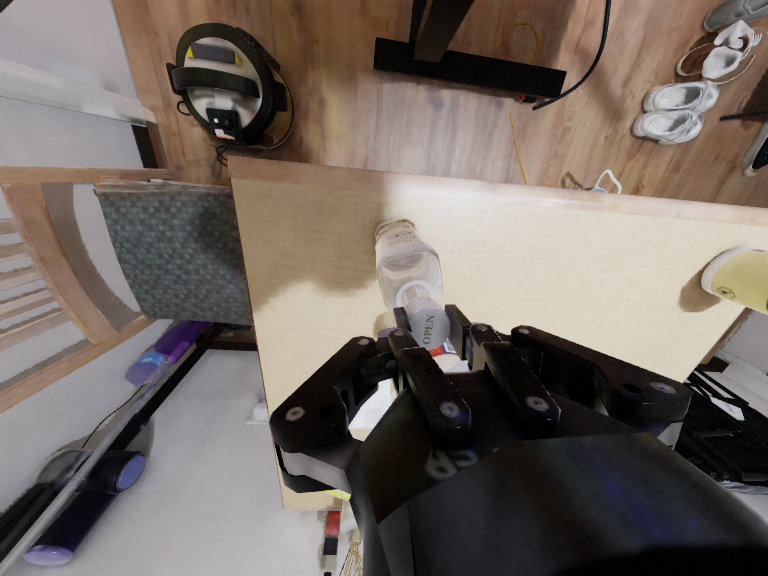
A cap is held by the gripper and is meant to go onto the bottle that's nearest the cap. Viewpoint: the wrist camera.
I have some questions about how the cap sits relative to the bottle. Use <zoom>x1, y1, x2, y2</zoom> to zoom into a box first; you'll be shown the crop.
<zoom>360, 260, 460, 360</zoom>
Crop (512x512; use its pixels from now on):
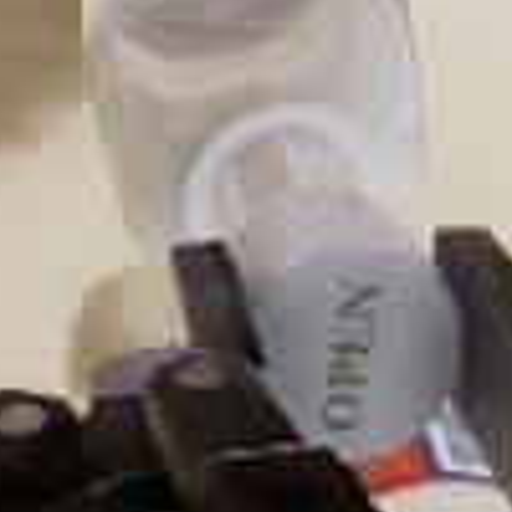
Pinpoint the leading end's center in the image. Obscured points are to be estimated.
(320, 295)
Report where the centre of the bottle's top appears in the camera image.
(309, 265)
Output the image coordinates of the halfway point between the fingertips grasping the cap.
(327, 302)
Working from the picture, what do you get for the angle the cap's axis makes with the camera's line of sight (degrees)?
24
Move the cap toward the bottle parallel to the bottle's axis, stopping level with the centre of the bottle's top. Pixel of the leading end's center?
(315, 280)
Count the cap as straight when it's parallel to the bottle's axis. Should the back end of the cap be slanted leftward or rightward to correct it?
It should be slanted leftward.
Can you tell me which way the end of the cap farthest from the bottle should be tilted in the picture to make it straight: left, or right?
Left
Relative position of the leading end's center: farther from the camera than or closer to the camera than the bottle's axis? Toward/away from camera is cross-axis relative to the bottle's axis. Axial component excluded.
Farther
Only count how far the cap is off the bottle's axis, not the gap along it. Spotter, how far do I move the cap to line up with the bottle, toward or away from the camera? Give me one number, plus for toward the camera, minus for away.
+2.7 mm
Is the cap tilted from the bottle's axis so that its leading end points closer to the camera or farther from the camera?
Farther
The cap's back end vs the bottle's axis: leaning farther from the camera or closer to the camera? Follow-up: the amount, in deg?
11° closer
